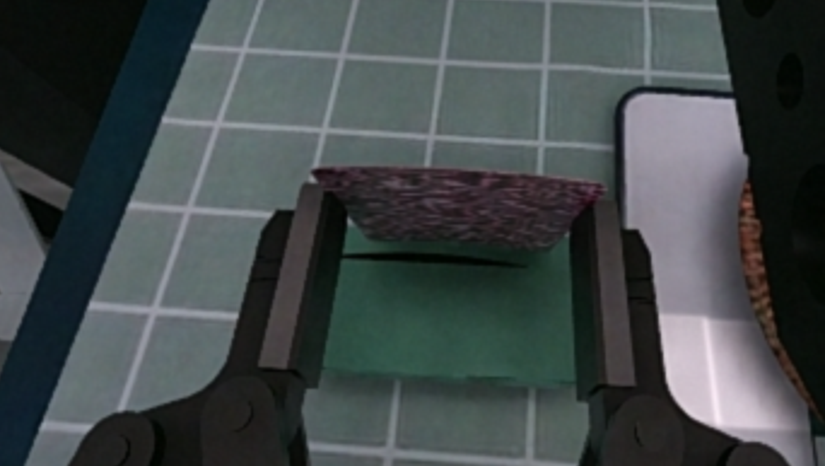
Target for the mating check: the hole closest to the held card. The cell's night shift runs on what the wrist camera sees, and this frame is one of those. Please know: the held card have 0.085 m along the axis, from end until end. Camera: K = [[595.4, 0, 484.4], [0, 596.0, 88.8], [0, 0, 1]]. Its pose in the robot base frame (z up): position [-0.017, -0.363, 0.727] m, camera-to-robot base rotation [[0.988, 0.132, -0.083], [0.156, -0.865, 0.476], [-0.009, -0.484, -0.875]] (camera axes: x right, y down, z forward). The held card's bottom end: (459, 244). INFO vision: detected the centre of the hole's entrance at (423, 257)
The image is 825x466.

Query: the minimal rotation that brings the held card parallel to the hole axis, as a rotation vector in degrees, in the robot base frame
[-5, -4, 0]

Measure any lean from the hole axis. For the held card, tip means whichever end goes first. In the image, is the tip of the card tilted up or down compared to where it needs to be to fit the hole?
up

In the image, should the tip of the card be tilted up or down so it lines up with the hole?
down

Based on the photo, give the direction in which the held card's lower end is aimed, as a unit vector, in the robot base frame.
[-0.06, 0.09, -0.99]

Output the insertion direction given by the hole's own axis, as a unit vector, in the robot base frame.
[0.00, 0.00, -1.00]

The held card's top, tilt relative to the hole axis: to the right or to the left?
right

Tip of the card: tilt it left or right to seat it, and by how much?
Right by 3°

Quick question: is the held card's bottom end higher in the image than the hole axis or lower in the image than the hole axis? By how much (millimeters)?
3 mm higher

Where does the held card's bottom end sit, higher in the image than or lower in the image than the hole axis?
higher
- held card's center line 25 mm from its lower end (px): (459, 230)
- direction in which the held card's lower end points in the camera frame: [-0.04, 0.39, 0.92]

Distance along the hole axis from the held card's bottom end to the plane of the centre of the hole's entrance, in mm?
Unclear when looking along the axis: roughly 0 to 19 mm. A side view would settle it.
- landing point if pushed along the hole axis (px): (460, 248)
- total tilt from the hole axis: 6°
